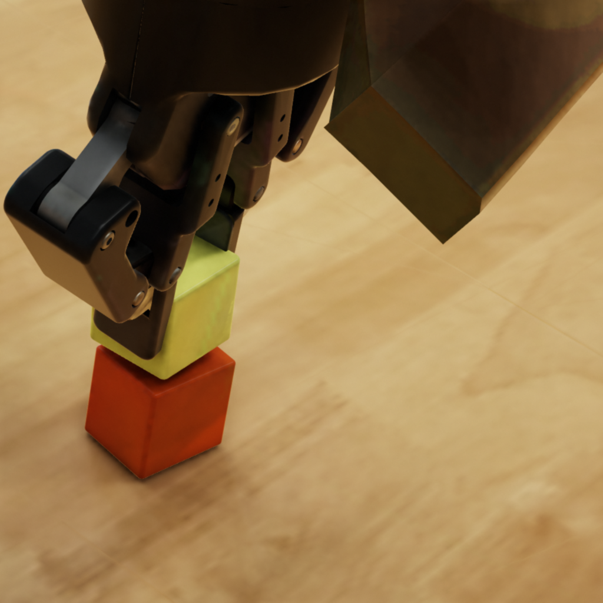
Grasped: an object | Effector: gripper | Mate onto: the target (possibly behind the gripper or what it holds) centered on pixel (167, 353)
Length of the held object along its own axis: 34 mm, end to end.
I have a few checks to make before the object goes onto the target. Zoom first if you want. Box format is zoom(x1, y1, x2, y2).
zoom(60, 180, 330, 450)
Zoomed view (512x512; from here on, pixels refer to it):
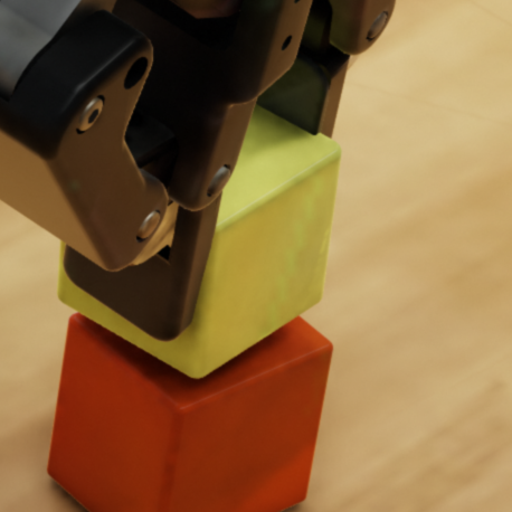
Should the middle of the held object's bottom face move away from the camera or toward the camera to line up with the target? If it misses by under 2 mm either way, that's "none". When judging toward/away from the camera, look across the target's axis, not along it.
none
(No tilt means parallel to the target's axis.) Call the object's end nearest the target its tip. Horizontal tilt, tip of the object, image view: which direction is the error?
Right
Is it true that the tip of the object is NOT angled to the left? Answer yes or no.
yes
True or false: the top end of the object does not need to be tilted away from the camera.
False
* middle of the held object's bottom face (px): [190, 298]
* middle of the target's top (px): [203, 328]
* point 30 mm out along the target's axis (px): [228, 175]
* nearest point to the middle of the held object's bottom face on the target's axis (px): [207, 303]
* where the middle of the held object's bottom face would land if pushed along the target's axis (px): [186, 323]
